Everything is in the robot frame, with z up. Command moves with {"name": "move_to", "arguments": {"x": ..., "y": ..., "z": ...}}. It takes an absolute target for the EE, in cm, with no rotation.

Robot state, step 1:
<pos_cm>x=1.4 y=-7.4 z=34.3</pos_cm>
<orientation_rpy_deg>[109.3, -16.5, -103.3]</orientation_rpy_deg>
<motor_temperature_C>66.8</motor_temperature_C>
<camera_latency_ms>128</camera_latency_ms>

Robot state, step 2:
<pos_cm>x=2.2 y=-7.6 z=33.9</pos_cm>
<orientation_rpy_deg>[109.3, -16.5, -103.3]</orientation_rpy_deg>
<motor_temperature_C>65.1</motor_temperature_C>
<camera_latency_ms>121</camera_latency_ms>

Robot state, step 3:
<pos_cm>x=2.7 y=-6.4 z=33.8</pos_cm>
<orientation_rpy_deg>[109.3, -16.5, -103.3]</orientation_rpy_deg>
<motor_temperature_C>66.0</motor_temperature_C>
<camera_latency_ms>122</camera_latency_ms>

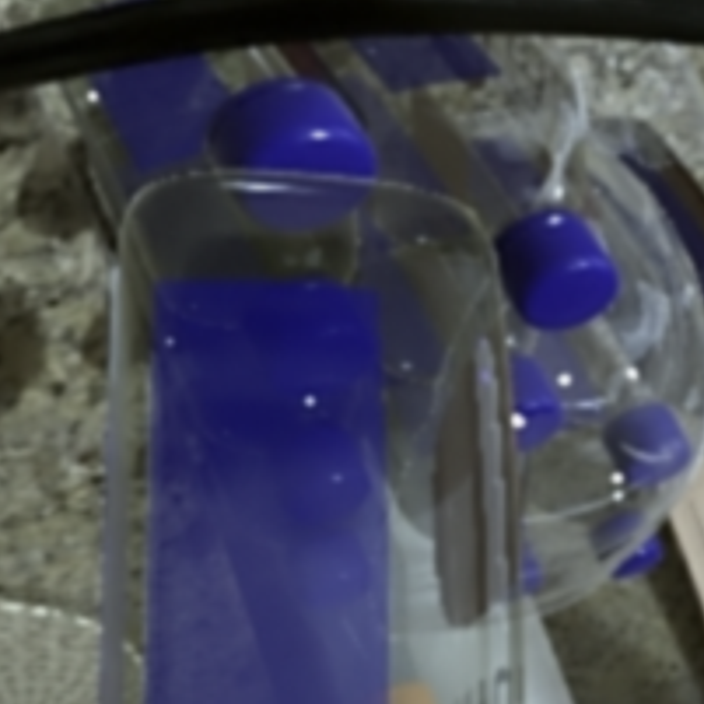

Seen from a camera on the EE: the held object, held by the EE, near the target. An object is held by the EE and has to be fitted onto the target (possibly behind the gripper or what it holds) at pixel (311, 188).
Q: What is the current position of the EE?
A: x=2.7 y=-6.4 z=33.8
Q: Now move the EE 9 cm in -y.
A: {"name": "move_to", "arguments": {"x": 2.7, "y": -15.4, "z": 33.8}}
